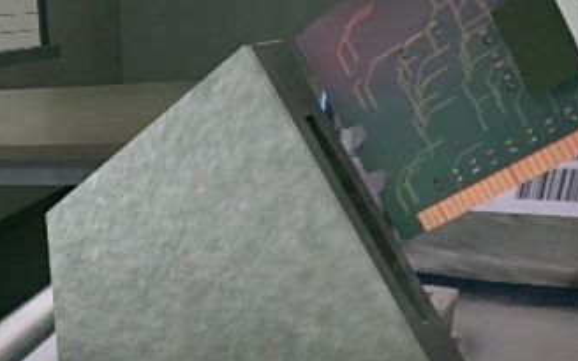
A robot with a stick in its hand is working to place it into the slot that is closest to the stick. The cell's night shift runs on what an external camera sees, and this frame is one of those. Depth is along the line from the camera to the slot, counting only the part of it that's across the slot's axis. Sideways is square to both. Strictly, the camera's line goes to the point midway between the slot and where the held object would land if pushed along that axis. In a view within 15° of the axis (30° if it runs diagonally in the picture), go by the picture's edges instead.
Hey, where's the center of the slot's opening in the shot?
[368, 219]
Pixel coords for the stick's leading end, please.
[350, 141]
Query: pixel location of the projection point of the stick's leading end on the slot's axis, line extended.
[389, 208]
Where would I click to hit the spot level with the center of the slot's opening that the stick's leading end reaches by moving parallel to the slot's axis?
[330, 154]
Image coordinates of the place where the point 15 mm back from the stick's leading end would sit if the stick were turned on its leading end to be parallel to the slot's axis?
[465, 65]
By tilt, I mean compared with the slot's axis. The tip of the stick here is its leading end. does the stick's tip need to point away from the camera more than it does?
yes
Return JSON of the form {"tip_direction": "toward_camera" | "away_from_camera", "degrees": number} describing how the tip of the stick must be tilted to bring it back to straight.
{"tip_direction": "away_from_camera", "degrees": 9}
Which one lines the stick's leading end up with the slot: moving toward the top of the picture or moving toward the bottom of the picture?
down
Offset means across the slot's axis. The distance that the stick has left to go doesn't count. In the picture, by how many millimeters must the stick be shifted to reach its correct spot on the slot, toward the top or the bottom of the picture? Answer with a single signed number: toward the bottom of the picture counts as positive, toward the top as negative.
+10.3 mm
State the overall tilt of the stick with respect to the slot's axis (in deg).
9
